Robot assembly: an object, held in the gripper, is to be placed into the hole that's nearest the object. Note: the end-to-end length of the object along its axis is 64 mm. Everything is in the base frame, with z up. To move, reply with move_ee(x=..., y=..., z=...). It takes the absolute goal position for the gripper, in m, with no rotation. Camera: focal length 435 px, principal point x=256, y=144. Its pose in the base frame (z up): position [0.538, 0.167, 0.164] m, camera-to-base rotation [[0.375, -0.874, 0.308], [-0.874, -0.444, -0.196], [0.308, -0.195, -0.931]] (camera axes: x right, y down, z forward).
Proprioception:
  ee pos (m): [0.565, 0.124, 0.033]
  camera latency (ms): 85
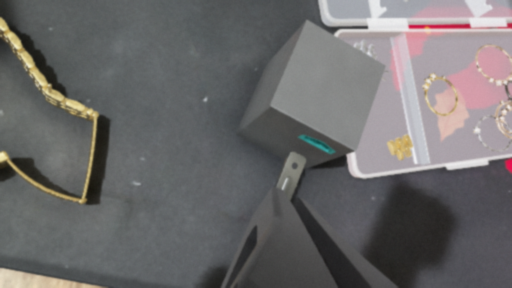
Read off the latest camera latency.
85 ms
